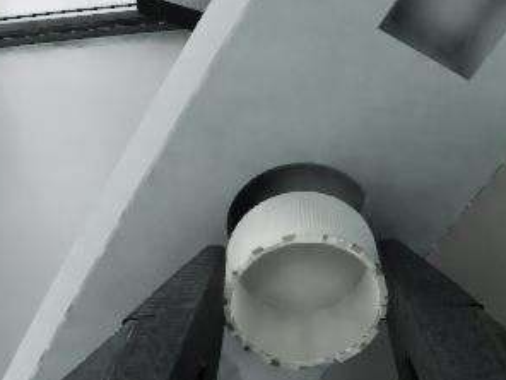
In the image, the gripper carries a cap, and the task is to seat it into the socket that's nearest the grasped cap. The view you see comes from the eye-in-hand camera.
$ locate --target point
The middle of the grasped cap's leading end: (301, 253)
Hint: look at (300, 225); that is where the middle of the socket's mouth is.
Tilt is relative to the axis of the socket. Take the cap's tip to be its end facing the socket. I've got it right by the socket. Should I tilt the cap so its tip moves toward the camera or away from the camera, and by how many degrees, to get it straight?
Tip toward the camera, 6°
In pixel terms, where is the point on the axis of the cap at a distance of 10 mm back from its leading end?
(303, 281)
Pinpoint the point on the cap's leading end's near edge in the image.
(293, 188)
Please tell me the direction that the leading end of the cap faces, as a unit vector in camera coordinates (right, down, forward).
[-0.03, -0.47, 0.88]
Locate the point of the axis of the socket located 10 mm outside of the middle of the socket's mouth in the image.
(303, 254)
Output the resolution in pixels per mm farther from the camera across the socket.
3.8
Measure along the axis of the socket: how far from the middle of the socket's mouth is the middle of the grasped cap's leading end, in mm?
9.3 mm
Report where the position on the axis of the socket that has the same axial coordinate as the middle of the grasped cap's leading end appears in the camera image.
(303, 252)
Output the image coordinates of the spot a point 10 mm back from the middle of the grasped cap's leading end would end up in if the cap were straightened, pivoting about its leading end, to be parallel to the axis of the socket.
(305, 285)
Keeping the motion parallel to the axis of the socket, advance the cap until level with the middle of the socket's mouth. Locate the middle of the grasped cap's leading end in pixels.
(297, 225)
